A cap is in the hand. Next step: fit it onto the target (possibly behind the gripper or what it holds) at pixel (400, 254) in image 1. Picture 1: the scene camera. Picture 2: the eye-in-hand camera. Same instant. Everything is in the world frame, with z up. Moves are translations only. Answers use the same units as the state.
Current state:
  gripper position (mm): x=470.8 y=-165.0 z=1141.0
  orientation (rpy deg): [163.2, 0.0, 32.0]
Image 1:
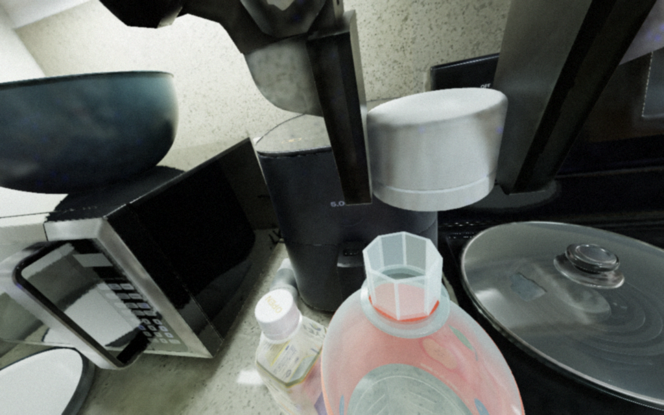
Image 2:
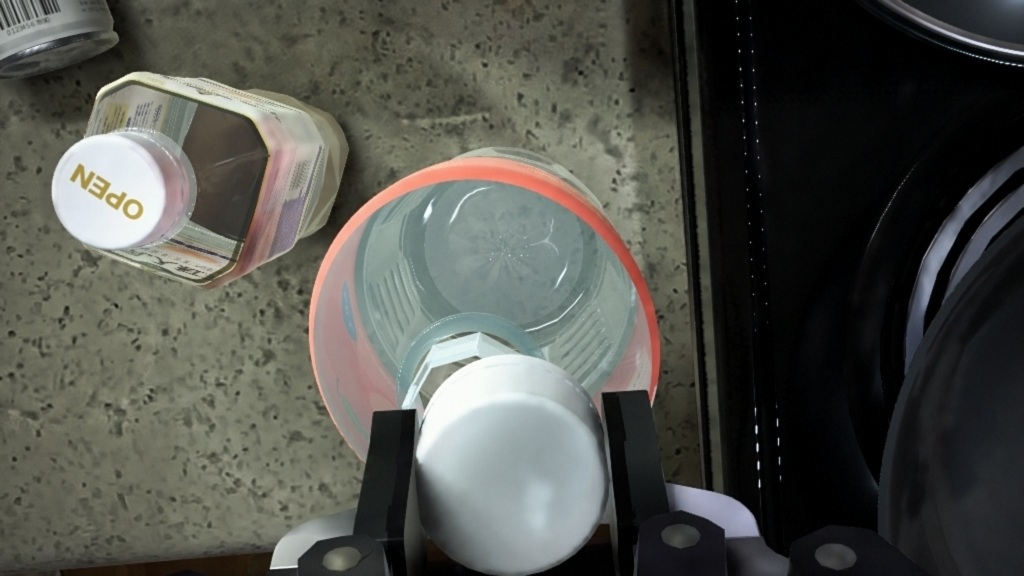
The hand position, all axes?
x=470.8 y=-165.0 z=1141.0

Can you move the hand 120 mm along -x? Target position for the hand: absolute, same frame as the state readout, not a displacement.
x=350.8 y=-165.0 z=1141.0
